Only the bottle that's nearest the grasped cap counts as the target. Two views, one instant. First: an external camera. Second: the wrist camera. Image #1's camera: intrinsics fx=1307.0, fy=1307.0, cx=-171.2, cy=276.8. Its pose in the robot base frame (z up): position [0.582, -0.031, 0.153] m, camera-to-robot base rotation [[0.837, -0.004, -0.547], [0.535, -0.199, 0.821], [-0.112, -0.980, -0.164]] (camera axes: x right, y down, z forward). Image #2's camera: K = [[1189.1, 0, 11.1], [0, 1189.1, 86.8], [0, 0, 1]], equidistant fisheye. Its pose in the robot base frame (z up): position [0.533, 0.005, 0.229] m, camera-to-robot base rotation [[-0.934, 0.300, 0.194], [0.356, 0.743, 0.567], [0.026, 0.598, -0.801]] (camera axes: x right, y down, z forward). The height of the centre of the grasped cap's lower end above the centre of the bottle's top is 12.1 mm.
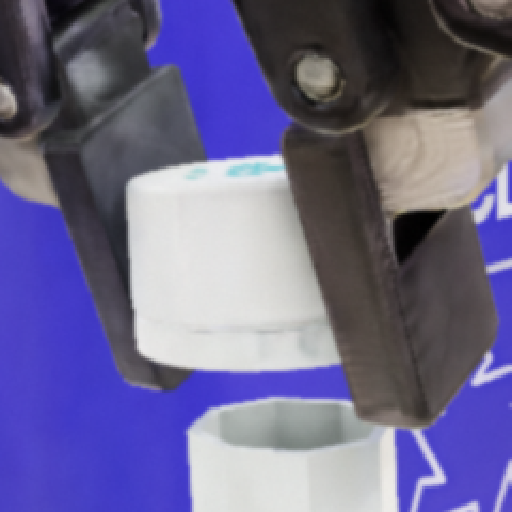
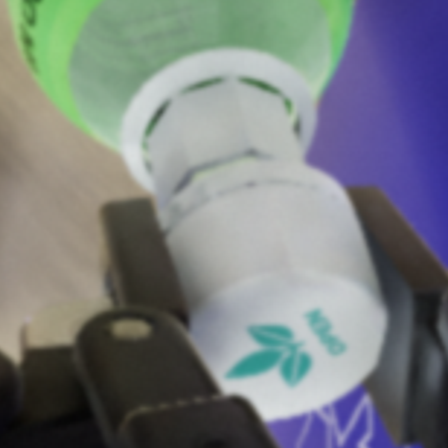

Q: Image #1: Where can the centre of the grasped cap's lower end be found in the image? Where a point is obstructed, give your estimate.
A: [264, 341]
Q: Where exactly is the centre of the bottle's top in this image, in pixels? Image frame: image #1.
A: [289, 424]
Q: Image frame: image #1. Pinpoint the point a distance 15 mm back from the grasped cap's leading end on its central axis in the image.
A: [255, 217]
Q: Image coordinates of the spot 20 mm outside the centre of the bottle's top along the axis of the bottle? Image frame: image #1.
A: [280, 266]
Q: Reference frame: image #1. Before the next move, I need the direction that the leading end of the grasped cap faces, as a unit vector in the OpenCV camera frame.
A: [0.12, 0.98, 0.16]
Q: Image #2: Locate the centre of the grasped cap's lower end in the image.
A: [250, 240]
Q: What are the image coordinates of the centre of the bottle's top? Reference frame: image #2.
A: [239, 212]
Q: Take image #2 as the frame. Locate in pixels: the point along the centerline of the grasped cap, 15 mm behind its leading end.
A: [270, 320]
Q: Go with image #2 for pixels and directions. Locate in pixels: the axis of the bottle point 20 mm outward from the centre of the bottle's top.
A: [264, 311]
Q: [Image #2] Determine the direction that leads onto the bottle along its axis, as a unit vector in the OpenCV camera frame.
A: [-0.03, -0.60, 0.80]
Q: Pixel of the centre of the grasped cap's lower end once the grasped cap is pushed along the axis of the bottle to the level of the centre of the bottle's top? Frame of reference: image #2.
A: [235, 182]
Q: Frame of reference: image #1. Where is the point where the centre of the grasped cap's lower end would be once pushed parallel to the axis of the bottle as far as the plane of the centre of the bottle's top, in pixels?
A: [269, 438]
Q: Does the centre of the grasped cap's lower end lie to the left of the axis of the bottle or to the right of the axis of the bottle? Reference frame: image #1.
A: left
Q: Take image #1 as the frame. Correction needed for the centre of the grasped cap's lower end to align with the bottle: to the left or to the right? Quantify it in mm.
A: 2.3 mm right
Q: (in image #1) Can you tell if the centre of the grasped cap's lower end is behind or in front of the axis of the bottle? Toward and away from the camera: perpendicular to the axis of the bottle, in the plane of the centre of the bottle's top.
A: in front
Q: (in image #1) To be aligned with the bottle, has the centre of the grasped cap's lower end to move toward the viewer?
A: no
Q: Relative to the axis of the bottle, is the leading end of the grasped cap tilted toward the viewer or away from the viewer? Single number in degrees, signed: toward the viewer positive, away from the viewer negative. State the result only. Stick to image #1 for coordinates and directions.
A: 0.2
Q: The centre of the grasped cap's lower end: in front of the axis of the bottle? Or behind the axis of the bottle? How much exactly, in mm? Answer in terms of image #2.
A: 6.1 mm in front
